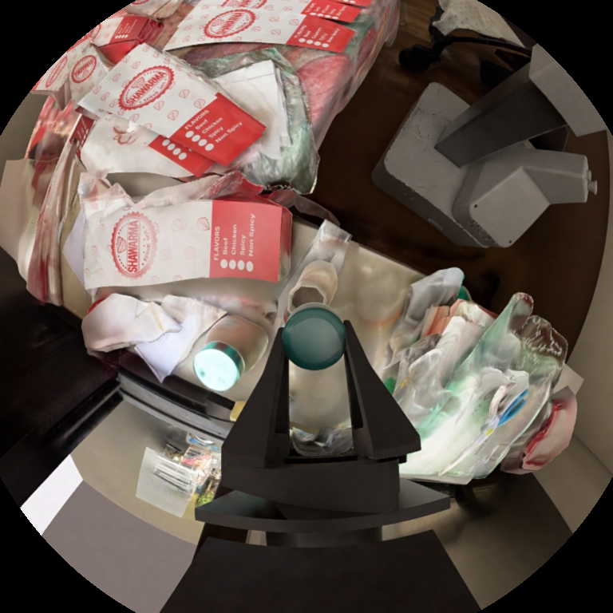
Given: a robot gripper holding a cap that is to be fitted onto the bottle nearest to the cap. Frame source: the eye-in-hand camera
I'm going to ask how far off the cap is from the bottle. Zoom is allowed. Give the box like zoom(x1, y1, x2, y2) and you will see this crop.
zoom(240, 240, 360, 360)
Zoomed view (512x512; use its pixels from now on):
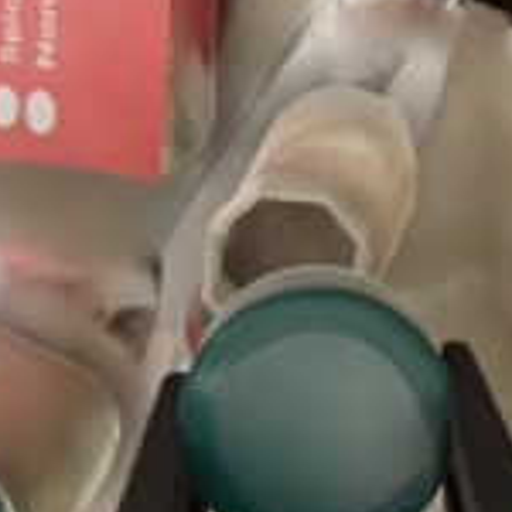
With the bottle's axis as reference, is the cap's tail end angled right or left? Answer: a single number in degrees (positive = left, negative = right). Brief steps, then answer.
Leading end at (316, 387)
20 mm back along its center line: (318, 427)
If it were straight, that would be at (315, 442)
The difference has a component of 1.8 px right
At about 7.91 px/mm, that's 1.8 / 7.91 = 0.2 mm
Its tail end leans asin(0.2 / 20) = 1° that way, so its leading end points left
=> -1
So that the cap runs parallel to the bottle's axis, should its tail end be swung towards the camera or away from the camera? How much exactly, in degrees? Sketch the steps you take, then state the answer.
Leading end at (316, 387)
20 mm back along its center line: (318, 427)
If it were straight, that would be at (315, 442)
The difference has a component of 15.2 px towards the camera
At about 7.25 px/mm, that's 15.2 / 7.25 = 2.1 mm
Its tail end leans asin(2.1 / 20) = 6° that way, so its leading end points away from the camera
=> 6° away
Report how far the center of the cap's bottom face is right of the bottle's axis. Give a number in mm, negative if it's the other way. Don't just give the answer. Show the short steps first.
Leading end at (316, 387), bottle at (285, 273)
Gap along the axis ≈ 29.5 mm
Pushed straight on, it lands at (317, 326)
Its miss has a component of 35.4 px right
Scale that way ≈ 5.85 px/mm
Offset = 35.4 / 5.85 = 6.1 mm
=> 6.1
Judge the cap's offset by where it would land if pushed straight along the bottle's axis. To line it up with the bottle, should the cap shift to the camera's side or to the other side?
the camera's side
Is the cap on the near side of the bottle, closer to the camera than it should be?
No
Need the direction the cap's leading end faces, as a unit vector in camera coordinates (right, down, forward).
[0.02, -0.16, 0.99]
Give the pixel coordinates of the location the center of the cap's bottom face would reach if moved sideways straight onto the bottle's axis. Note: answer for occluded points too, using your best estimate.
(278, 325)
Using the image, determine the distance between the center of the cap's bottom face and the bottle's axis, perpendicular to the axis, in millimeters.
10.8
